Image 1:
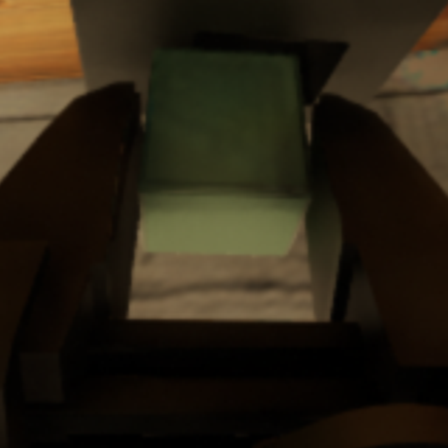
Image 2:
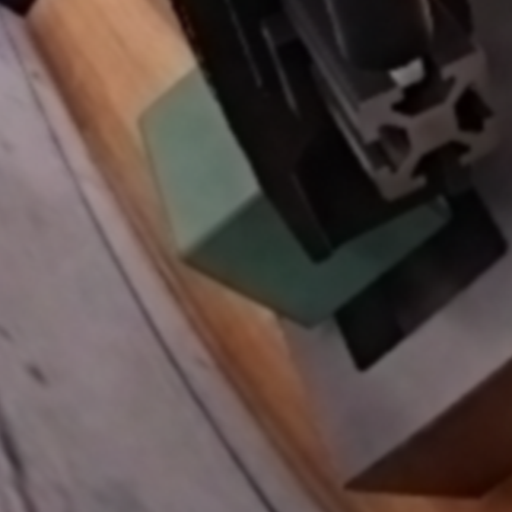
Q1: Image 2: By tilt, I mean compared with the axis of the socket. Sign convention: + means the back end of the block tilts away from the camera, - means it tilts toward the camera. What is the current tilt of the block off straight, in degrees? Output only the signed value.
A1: -4
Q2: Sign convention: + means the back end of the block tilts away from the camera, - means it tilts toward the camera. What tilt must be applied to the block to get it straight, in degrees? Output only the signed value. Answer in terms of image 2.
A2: +4
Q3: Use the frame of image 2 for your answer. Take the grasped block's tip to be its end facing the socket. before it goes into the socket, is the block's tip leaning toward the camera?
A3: no
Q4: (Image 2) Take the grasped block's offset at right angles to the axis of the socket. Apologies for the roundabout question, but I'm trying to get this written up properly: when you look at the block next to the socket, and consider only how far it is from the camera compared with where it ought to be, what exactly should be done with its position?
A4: Move it closer to the camera
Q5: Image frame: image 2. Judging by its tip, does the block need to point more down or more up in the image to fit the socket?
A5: up
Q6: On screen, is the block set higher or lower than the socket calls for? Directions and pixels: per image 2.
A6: higher
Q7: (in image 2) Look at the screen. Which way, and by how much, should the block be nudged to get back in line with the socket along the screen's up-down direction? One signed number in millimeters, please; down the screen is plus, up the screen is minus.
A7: +1 mm
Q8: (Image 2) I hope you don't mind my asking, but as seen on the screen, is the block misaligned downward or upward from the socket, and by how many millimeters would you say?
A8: Upward, 1 mm
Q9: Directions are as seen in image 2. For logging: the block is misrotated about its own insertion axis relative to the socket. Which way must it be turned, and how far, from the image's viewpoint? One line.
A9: clockwise 3 degrees
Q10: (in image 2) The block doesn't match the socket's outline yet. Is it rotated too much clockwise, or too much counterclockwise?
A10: It's rotated too much counterclockwise.
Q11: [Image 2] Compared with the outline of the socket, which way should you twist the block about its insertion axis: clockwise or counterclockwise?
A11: Twist it clockwise.
